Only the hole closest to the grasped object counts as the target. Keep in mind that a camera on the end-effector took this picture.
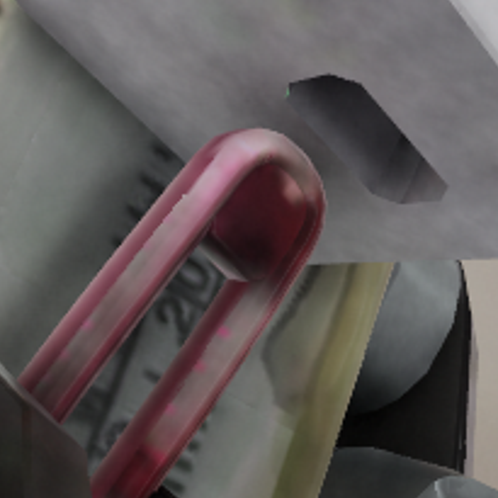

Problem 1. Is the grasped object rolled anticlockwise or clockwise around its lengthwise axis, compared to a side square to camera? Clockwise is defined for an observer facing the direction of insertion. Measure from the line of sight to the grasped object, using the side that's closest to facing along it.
clockwise
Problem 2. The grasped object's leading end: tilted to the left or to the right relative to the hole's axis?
right
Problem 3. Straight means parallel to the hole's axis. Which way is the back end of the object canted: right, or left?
It's canted left.
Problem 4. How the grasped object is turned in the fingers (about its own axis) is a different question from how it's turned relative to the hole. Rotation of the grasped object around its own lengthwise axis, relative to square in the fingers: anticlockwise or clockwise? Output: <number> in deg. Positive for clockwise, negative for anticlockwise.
1
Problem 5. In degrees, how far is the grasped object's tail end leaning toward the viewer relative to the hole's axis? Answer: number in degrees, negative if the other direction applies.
-4
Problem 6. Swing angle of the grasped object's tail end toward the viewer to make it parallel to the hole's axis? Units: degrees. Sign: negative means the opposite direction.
4
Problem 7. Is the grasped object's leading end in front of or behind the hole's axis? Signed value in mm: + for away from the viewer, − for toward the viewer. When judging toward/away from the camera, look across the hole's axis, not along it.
3
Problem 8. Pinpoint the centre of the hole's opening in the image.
(367, 143)
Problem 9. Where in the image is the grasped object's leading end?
(293, 153)
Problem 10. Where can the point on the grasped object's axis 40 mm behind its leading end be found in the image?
(96, 423)
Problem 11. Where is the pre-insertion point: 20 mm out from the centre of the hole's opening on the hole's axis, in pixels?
(298, 280)
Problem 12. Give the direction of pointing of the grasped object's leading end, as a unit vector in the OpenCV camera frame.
[0.55, -0.77, 0.32]
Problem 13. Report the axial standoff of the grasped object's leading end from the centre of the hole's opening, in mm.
4 mm
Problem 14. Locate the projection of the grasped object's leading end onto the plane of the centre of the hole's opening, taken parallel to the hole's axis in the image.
(306, 128)
